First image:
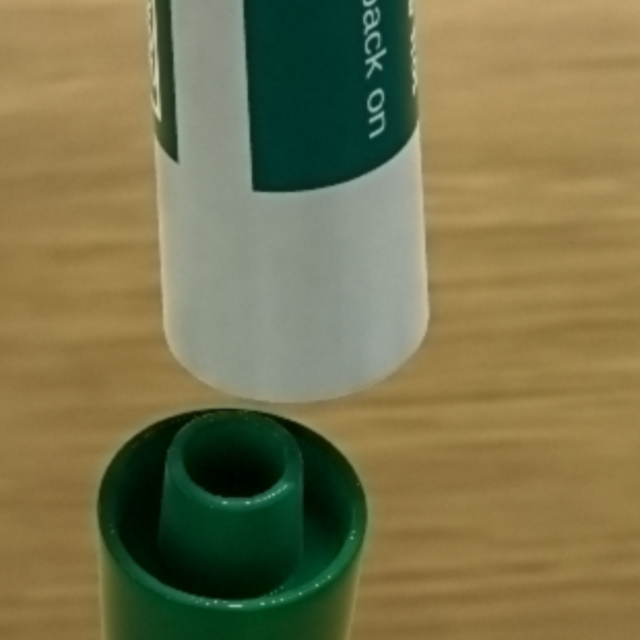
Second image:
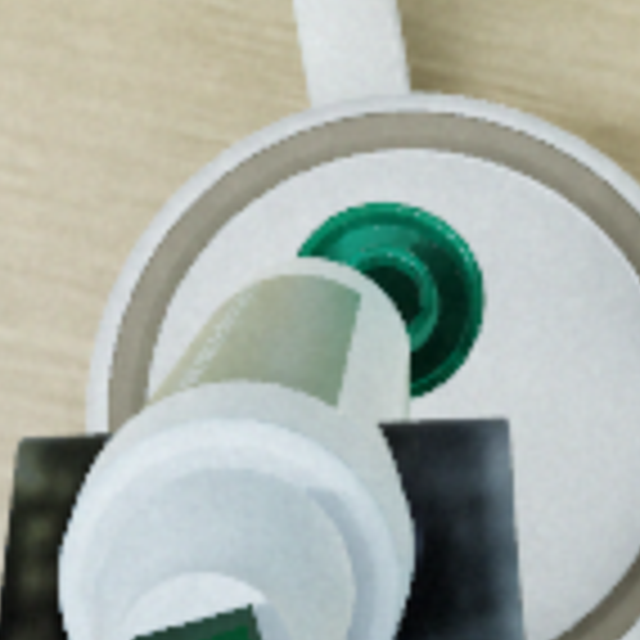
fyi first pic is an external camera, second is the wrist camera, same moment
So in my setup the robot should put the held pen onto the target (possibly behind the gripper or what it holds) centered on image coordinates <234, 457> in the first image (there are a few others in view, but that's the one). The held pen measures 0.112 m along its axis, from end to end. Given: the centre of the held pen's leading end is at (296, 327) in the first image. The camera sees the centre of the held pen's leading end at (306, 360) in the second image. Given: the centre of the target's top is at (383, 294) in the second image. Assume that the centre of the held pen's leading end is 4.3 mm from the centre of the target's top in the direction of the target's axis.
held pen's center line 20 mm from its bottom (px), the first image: (284, 88)
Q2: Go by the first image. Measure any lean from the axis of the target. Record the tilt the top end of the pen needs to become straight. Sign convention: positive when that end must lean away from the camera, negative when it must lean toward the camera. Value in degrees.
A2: -11°
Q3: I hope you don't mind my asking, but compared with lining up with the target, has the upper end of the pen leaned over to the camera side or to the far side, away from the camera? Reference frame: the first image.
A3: Far side
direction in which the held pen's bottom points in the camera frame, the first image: [0.02, 0.83, 0.56]
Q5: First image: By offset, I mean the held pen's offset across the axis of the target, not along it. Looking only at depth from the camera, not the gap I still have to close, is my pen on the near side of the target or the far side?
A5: It's on the far side.
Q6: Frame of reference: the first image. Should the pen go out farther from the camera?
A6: No
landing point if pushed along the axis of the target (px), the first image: (294, 368)
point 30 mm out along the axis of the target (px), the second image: (378, 247)
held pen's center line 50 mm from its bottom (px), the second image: (277, 448)
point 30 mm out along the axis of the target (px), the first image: (250, 153)
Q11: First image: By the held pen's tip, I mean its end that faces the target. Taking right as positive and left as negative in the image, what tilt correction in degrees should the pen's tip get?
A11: -5°
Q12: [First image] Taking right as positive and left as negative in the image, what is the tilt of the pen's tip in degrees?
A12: 5°
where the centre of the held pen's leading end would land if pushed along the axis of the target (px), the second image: (309, 364)
